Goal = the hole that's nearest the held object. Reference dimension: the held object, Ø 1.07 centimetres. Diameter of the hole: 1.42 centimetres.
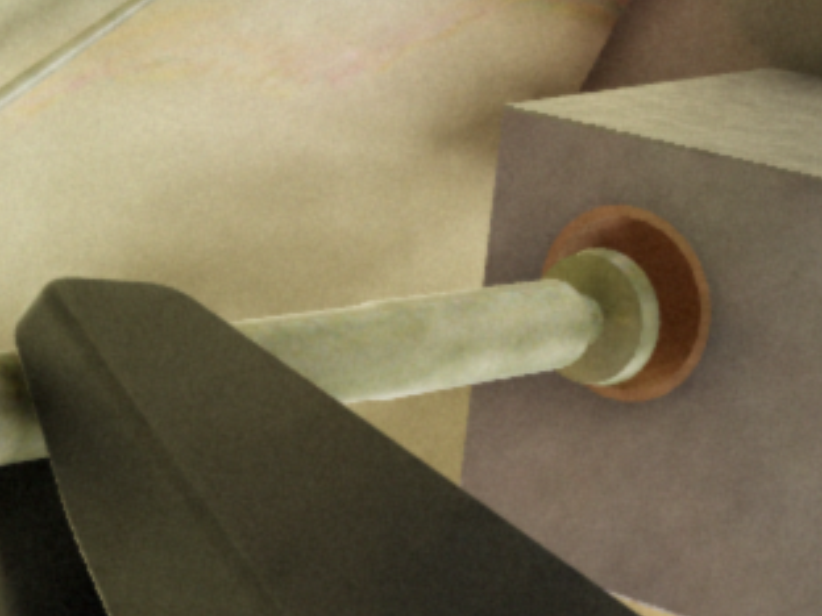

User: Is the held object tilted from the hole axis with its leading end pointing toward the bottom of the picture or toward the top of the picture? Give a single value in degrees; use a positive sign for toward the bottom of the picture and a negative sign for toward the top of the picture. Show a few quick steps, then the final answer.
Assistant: Leading end at (612, 314)
30 mm back along its center line: (380, 350)
If it were straight, that would be at (386, 380)
The difference has a component of 30.5 px toward the top of the picture
At about 14.66 px/mm, that's 30.5 / 14.66 = 2.1 mm
Its tail end leans asin(2.1 / 30) = 4° that way, so its leading end points toward the bottom of the picture
Answer: 4

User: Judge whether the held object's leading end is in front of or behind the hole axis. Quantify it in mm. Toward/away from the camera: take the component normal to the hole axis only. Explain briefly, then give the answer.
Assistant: Leading end at (612, 314), hole at (623, 303)
Gap along the axis ≈ 5.3 mm
Pushed straight in, it lands at (646, 305)
Its miss has a component of 21.9 px toward the viewer
Scale that way ≈ 10.54 px/mm
Offset = 21.9 / 10.54 = 2.1 mm
Answer: 2.1 mm in front
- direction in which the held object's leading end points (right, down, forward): [0.53, -0.09, 0.84]
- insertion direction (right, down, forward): [0.52, -0.15, 0.84]
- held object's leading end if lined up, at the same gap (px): (589, 313)
